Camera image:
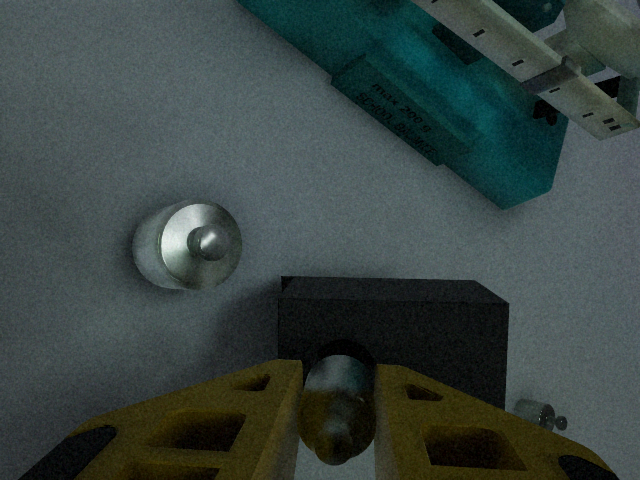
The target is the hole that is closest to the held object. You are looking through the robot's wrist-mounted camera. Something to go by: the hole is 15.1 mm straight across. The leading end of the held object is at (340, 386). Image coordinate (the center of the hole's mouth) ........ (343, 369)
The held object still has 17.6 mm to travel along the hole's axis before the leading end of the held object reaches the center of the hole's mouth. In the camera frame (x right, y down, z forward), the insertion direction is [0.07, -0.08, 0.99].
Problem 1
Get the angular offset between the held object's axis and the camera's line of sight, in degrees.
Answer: 26

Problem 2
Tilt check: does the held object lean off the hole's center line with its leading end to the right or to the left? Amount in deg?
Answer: 1° right

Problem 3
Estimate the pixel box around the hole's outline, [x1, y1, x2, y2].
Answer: [312, 339, 374, 399]

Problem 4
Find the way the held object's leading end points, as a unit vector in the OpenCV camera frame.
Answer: [0.09, -0.16, 0.98]

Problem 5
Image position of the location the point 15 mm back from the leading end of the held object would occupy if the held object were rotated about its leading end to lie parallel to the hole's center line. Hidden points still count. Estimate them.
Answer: (337, 418)

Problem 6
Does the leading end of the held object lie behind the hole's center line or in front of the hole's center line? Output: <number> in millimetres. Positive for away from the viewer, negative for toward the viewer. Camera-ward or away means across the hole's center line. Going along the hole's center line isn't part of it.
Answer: -3

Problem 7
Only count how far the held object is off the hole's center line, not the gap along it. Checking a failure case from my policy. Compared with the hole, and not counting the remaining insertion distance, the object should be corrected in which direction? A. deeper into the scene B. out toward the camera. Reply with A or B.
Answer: A

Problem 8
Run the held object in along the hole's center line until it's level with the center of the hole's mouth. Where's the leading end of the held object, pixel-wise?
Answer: (342, 359)

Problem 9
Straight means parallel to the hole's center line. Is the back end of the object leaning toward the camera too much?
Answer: No

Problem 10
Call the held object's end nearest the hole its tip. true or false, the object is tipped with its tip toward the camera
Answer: true

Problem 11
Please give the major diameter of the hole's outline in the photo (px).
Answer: 62

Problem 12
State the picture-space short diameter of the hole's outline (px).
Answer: 60

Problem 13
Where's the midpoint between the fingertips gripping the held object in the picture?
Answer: (338, 384)
